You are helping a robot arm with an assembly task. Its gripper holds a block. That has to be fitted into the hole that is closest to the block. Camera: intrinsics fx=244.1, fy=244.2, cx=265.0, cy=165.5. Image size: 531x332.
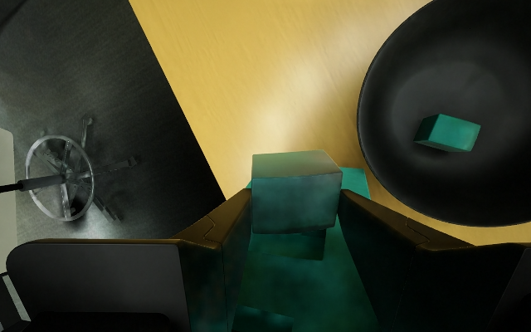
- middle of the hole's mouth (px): (284, 230)
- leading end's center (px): (289, 214)
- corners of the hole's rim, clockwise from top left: (256, 207), (327, 216), (323, 263), (233, 247)
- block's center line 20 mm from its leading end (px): (290, 180)
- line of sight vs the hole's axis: 52.0°
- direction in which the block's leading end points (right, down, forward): [0.01, 0.92, 0.39]
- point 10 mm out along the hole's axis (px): (284, 216)
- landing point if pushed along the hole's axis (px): (289, 236)
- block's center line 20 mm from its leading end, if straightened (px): (290, 180)
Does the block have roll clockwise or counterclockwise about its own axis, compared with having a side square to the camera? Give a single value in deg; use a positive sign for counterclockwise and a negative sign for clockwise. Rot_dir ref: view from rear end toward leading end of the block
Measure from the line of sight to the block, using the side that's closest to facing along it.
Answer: +10.3
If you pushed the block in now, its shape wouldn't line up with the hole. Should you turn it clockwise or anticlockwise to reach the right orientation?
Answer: Turn it clockwise.
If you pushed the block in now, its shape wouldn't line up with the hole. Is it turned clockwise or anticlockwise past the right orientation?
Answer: It's turned anticlockwise past it.
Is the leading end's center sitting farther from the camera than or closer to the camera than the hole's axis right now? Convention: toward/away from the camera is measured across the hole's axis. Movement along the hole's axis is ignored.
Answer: closer
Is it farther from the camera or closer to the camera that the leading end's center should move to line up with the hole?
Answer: farther
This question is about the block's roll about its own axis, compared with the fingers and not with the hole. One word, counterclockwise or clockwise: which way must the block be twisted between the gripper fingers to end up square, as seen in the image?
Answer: clockwise
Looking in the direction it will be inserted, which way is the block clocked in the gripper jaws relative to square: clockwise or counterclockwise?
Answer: Counterclockwise
